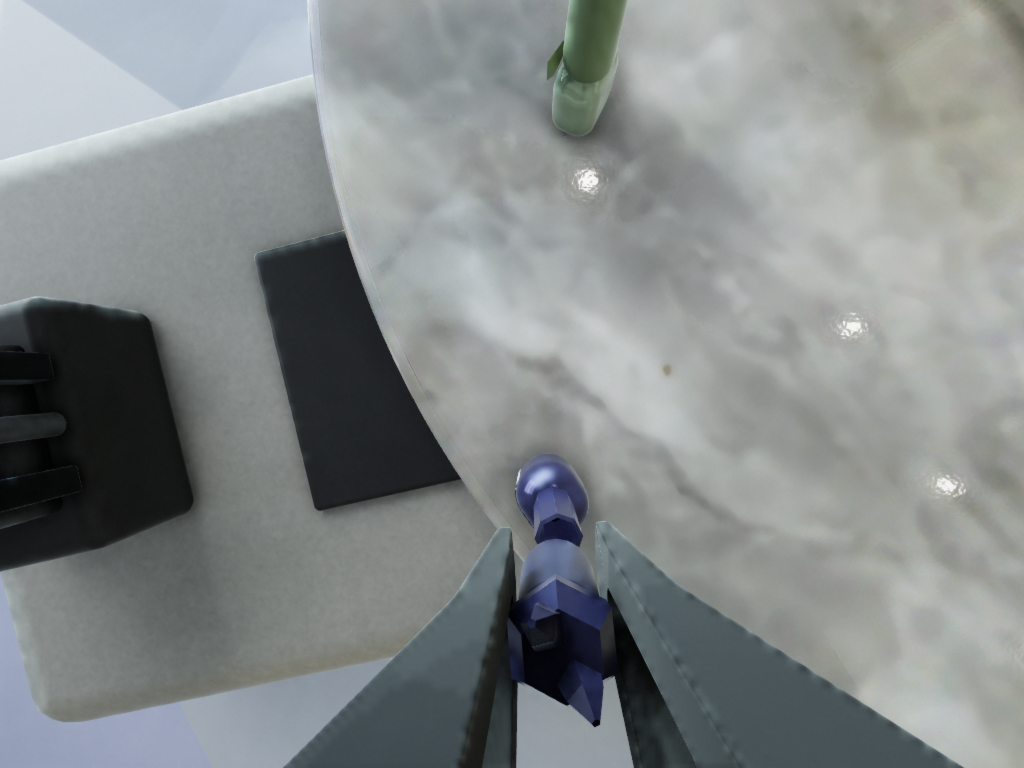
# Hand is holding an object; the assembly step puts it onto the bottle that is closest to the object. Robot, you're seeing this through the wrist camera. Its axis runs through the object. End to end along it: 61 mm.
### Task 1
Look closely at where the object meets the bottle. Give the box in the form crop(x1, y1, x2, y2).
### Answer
crop(440, 490, 710, 760)
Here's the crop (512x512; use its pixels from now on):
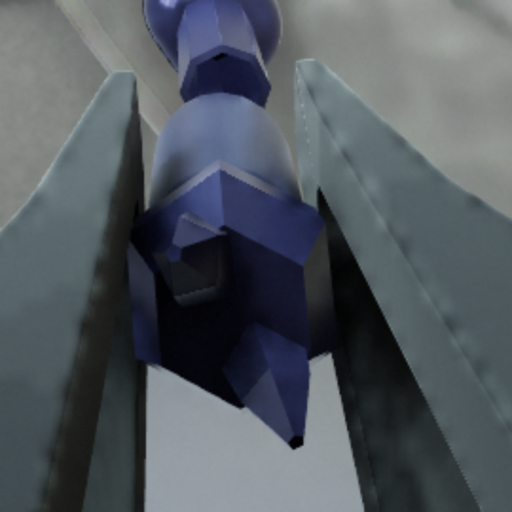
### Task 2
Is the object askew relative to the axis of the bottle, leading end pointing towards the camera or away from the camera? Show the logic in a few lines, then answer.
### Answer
If it were straight, the object would be seen about 23° from end-on
It's seen about 14° from end-on
Its tail end leans 23 - 14 = 9° towards the camera, so its leading end points away from the camera
Final answer: away
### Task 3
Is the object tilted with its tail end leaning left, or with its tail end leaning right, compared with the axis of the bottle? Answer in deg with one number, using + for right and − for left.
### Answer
0
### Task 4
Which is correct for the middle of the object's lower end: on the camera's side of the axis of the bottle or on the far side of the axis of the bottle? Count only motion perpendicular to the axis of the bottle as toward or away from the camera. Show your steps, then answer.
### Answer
Leading end at (221, 161), bottle at (225, 89)
Gap along the axis ≈ 20.8 mm
Pushed straight on, it lands at (216, 111)
Its miss has a component of 21.0 px away from the camera
Scale that way ≈ 5.68 px/mm
Offset = 21.0 / 5.68 = 3.7 mm
Final answer: far side
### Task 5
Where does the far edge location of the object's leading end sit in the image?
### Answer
(230, 233)
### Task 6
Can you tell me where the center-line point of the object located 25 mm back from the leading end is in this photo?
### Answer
(225, 213)
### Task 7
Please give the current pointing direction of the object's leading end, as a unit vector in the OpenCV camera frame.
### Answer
[0.08, 0.14, 0.99]
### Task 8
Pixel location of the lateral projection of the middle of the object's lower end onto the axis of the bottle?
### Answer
(231, 136)
